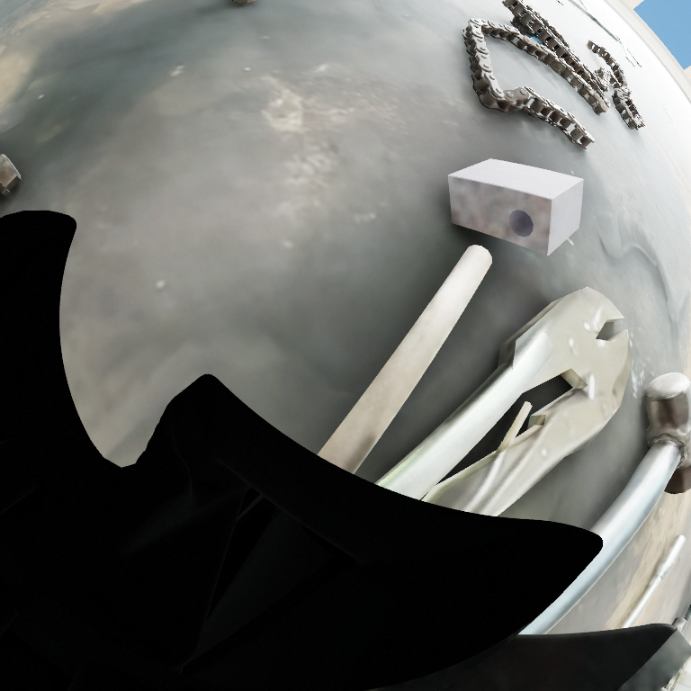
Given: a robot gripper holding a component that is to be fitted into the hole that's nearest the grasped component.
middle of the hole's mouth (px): (520, 223)
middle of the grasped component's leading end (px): (480, 254)
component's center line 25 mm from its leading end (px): (450, 300)
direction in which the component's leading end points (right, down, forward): [0.59, -0.71, 0.38]
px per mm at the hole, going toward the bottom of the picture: 2.6
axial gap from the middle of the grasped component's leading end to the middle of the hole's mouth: 25.6 mm
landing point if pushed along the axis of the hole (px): (516, 230)
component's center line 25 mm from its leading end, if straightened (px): (434, 286)
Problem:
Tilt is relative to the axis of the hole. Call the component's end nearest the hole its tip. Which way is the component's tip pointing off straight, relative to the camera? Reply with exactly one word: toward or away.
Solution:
away
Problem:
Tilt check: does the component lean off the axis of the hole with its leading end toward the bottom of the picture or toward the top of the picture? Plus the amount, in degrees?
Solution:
15 degrees up
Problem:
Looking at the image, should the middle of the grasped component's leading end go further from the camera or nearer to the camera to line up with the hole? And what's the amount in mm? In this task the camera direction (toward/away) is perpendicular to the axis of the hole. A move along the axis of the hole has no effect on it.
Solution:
4.1 mm nearer
